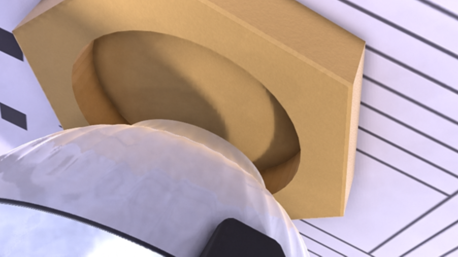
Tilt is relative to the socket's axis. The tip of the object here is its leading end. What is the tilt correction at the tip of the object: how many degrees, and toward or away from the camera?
3.2° toward the camera

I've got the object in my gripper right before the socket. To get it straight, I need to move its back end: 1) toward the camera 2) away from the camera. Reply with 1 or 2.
2

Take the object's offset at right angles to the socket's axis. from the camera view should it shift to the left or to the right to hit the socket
to the left

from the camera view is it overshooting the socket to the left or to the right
to the right

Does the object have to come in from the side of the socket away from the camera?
Yes
